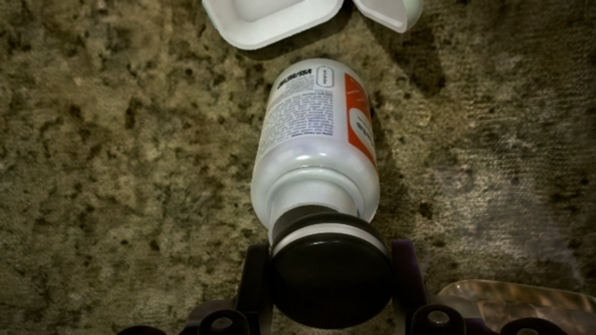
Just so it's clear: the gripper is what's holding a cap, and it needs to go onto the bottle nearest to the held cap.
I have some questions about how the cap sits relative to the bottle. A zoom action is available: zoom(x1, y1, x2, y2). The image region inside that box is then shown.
zoom(210, 110, 430, 330)
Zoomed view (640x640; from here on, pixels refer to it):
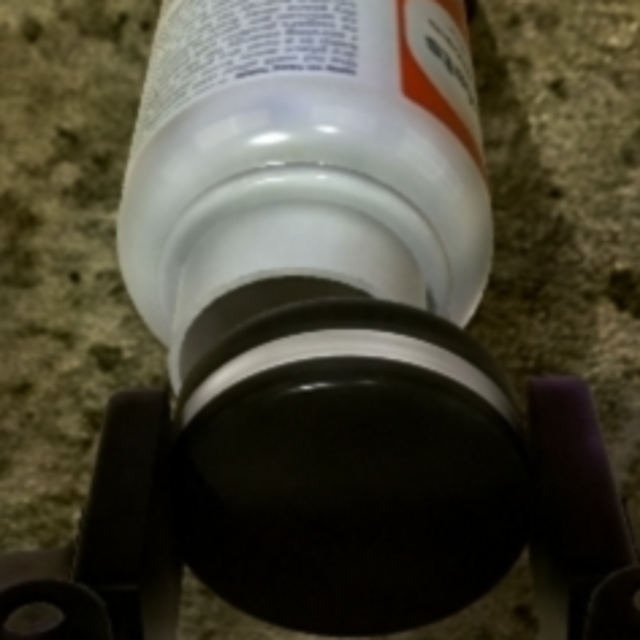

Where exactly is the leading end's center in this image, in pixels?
[347, 429]

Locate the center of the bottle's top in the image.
[298, 370]

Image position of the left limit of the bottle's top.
[166, 367]

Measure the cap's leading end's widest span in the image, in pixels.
348

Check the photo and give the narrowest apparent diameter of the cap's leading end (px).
255

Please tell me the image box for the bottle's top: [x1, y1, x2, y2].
[169, 269, 428, 463]

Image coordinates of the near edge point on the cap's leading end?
[351, 293]

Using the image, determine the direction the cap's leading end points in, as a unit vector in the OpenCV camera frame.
[0.04, -0.56, 0.83]

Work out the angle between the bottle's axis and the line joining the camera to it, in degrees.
42

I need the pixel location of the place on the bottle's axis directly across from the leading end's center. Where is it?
[295, 430]

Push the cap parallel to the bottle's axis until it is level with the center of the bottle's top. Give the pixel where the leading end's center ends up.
[347, 369]

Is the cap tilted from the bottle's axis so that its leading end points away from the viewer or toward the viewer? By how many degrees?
0 degrees

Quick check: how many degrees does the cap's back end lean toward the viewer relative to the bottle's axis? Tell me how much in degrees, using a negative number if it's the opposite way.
0

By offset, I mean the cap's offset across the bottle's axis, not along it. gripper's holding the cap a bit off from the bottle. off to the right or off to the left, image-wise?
to the right
